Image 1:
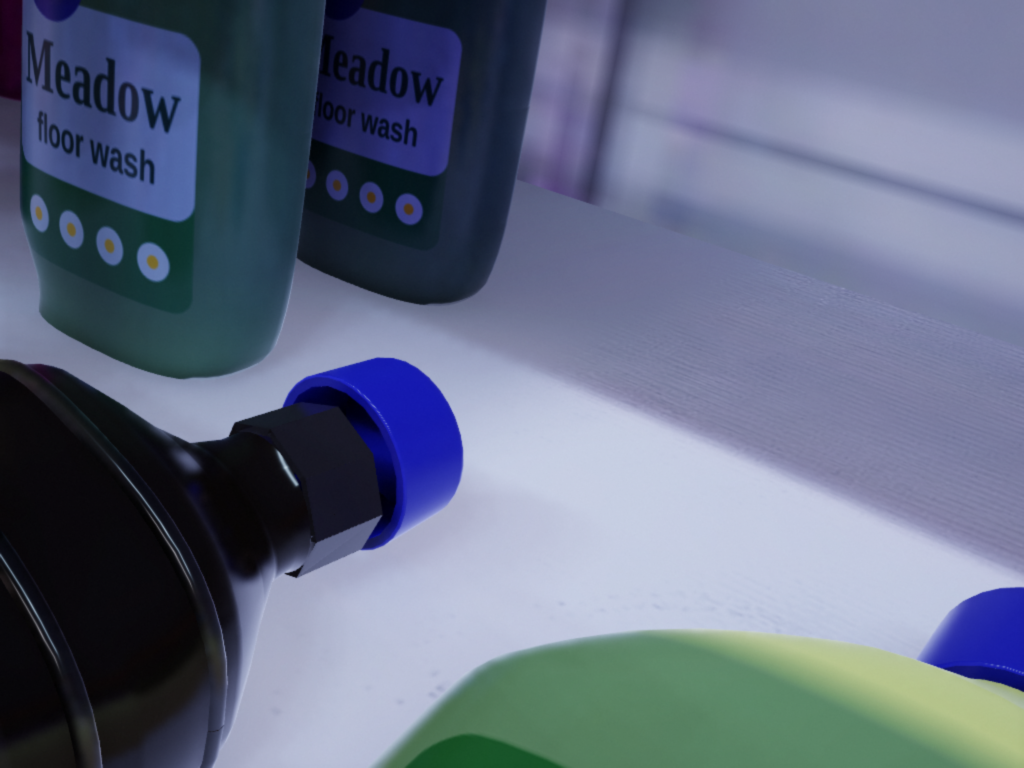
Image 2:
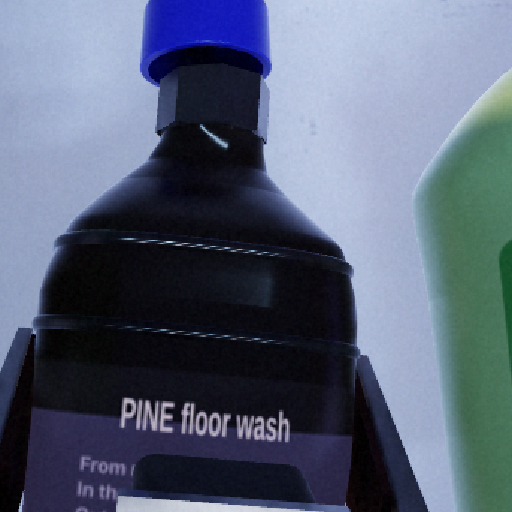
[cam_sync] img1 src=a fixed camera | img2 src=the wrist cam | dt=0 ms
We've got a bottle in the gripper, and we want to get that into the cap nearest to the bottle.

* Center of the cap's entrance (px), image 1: (338, 464)
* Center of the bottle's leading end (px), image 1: (331, 475)
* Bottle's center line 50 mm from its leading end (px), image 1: (46, 580)
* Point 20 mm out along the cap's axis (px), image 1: (246, 503)
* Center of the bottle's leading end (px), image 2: (215, 85)
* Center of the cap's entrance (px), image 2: (205, 71)
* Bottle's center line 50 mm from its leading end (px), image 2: (198, 286)
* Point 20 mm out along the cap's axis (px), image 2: (204, 149)
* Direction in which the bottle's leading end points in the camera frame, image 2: [0.09, -0.98, 0.17]
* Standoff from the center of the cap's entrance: 3.8 mm
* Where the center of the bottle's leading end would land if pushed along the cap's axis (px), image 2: (215, 70)
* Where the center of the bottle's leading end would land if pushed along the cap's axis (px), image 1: (348, 467)
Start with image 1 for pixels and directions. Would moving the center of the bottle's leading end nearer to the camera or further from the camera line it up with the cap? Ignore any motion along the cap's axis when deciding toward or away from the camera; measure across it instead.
Further
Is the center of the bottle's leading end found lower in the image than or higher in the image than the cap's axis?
Lower
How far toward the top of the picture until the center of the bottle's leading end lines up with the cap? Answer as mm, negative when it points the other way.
1.3
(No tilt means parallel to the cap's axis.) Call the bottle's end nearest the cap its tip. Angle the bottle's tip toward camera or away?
away
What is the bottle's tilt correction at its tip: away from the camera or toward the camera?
The tip needs 3° away from the camera.
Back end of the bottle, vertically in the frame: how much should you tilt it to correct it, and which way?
3°, down
